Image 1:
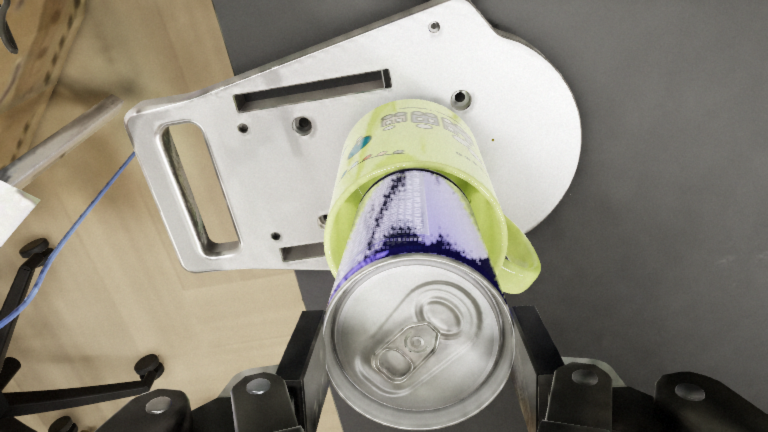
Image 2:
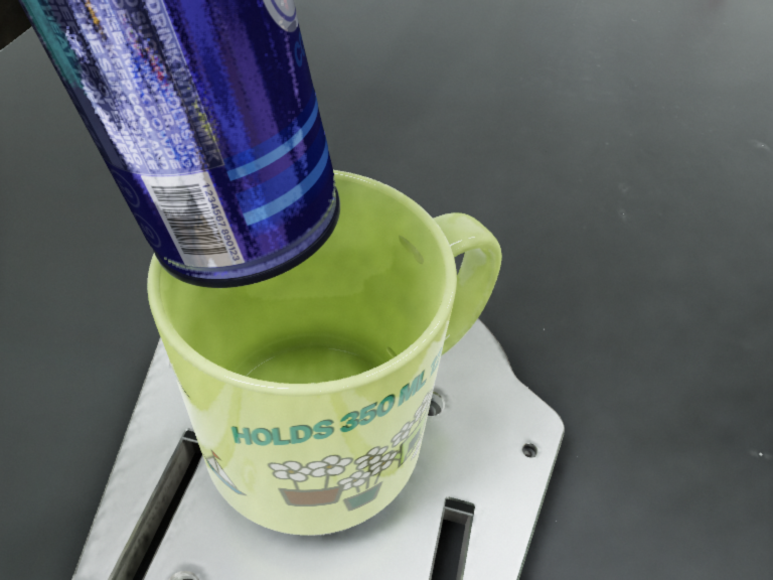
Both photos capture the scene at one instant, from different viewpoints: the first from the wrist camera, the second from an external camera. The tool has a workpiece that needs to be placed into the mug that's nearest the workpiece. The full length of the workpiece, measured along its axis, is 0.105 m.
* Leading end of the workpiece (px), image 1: (414, 225)
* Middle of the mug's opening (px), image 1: (415, 246)
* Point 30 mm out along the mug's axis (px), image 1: (418, 284)
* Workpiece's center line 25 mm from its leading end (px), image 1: (414, 245)
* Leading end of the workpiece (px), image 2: (248, 221)
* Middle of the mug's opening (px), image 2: (305, 262)
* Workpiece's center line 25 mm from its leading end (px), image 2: (219, 143)
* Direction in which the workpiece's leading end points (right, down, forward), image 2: [0.14, 0.69, 0.71]
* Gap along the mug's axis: 9.6 mm
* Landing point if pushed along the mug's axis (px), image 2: (251, 246)
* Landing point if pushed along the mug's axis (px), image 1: (413, 215)

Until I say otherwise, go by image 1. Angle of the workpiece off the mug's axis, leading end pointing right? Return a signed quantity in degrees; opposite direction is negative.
+1

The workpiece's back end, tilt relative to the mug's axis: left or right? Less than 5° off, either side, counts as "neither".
neither

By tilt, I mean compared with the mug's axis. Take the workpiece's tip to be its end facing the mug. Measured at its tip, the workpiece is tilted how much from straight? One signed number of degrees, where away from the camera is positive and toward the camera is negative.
+12°

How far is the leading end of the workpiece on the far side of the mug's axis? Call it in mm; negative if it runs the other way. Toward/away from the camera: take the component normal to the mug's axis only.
-16.9

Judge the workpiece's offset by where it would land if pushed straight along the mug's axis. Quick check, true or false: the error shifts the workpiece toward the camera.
True

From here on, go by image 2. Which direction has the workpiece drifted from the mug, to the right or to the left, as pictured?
It has drifted to the left.

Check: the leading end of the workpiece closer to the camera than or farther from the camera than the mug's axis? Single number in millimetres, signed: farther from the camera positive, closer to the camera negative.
+8.3

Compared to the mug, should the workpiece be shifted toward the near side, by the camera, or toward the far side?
Toward the near side, 8.3 mm.

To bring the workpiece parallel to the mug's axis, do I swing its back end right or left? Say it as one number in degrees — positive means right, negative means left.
+10

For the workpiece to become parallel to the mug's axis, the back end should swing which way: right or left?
Right
